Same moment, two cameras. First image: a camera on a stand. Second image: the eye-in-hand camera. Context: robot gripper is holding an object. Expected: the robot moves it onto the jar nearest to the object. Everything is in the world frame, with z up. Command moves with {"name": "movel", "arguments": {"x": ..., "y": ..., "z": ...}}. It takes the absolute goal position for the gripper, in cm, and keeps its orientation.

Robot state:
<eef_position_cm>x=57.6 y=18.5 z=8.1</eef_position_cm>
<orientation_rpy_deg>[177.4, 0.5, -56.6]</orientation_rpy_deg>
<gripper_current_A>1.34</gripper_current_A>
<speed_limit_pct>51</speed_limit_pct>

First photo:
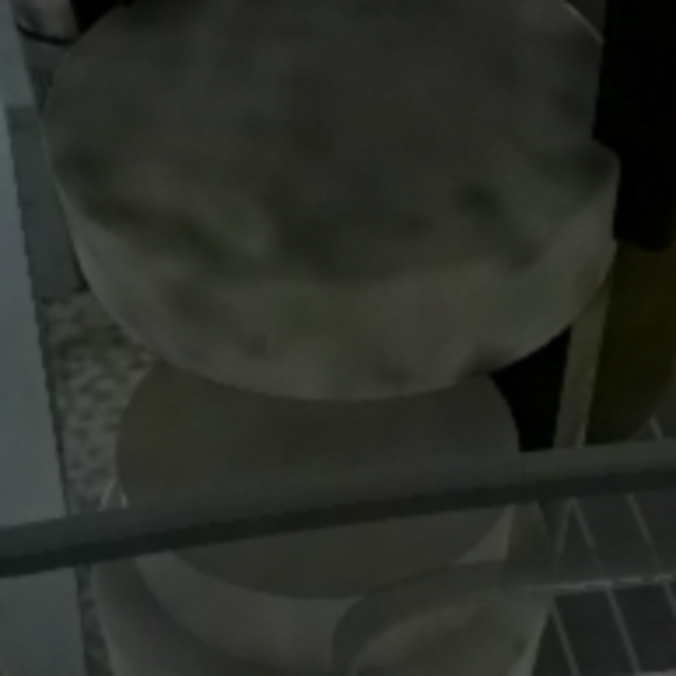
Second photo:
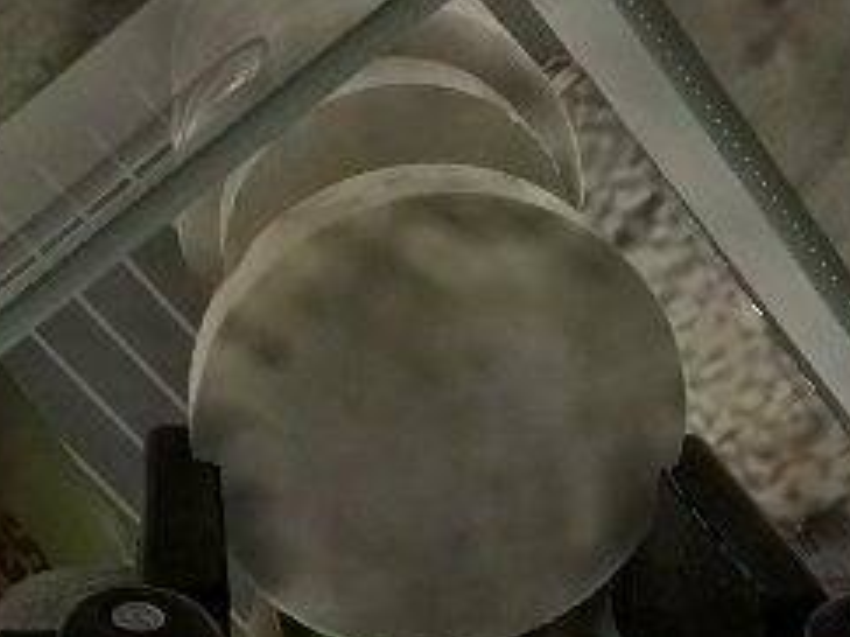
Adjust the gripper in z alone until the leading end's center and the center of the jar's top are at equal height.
{"name": "movel", "arguments": {"x": 57.6, "y": 18.5, "z": 5.2}}
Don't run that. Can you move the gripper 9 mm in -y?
{"name": "movel", "arguments": {"x": 57.6, "y": 17.6, "z": 8.1}}
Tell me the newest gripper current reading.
1.34 A
